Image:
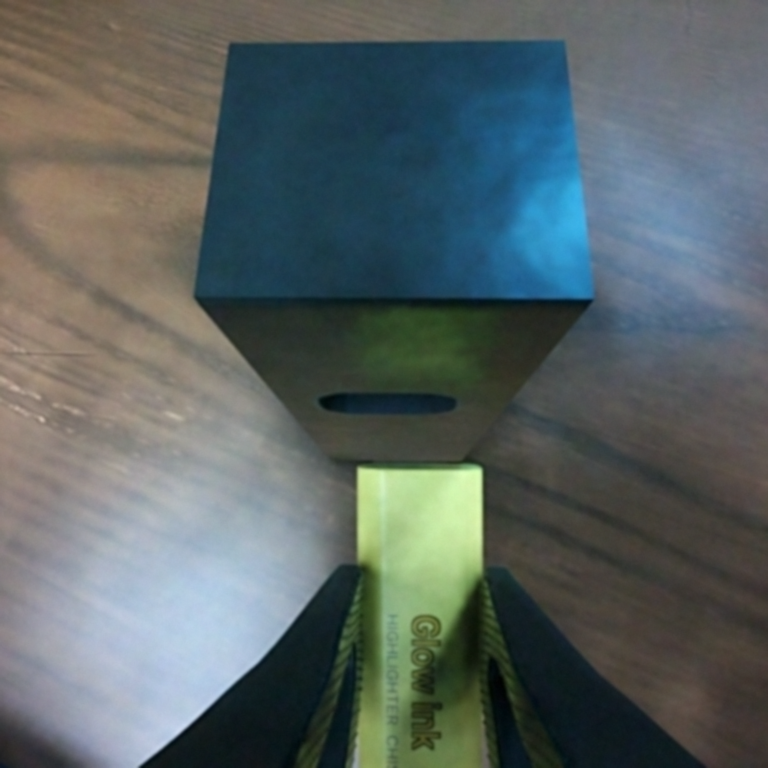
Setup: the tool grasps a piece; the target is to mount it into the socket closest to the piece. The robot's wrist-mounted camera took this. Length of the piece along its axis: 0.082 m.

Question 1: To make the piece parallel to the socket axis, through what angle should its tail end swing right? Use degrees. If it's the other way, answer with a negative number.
0
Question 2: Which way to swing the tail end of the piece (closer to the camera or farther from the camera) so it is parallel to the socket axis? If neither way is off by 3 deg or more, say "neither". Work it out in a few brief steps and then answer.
If it were straight, the piece would be seen about 82° from end-on
It's seen about 95° from end-on
Its tail end leans 95 - 82 = 13° farther from the camera, so its leading end points closer to the camera
=> closer
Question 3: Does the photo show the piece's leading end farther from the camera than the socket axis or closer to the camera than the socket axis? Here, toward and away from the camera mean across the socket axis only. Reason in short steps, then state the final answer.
Leading end at (419, 466), socket at (387, 404)
Gap along the axis ≈ 10.8 mm
Pushed straight in, it lands at (419, 412)
Its miss has a component of 7.7 px farther from the camera
Scale that way ≈ 1.25 px/mm
Offset = 7.7 / 1.25 = 6.2 mm
=> farther
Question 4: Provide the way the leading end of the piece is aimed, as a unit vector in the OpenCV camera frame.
[0.00, -1.00, 0.07]
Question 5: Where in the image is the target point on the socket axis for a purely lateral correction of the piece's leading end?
(386, 461)
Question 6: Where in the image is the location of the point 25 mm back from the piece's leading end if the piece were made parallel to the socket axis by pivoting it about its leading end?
(419, 603)
